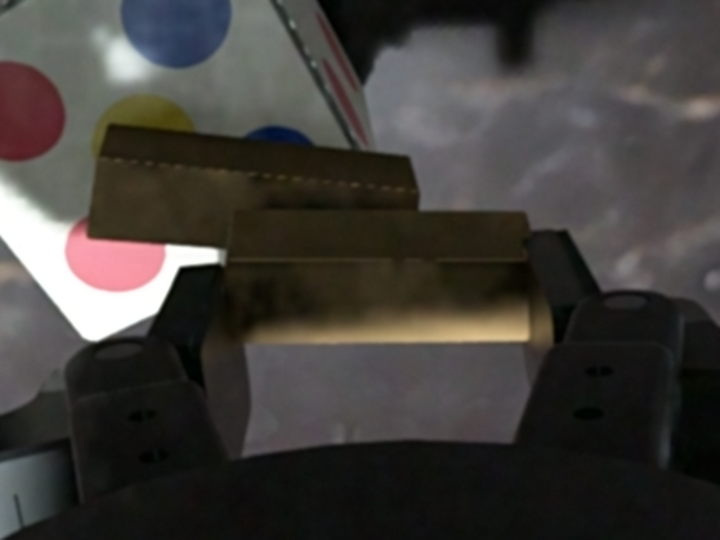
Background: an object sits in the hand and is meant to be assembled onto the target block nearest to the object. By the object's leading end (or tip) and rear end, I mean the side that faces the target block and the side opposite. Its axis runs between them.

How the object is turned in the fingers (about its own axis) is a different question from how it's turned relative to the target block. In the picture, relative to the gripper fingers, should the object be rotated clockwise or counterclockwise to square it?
It should be rotated counterclockwise.

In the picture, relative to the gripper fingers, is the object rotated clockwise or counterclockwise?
It's rotated clockwise.

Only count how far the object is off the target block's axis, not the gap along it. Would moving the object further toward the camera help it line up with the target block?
Yes

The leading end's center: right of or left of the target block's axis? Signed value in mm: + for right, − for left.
17

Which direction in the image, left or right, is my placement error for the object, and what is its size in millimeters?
Right, 17 mm

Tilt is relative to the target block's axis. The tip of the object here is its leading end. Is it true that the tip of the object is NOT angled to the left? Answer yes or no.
yes

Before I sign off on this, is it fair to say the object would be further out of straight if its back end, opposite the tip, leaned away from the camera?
Yes

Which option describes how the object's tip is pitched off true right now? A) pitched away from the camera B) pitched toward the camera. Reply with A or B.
B

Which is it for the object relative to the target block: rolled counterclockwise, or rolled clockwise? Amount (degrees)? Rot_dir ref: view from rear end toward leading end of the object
6.2° counterclockwise
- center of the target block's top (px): [256, 213]
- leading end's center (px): [377, 250]
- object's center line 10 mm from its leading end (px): [379, 285]
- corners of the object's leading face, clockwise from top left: [225, 208], [527, 210], [520, 288], [229, 289]
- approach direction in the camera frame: [-0.14, -0.46, 0.88]
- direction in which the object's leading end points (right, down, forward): [-0.09, -0.52, 0.85]
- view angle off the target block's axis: 23.3°
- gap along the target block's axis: 6 mm
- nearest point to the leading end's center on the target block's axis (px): [255, 231]
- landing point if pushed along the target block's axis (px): [374, 231]
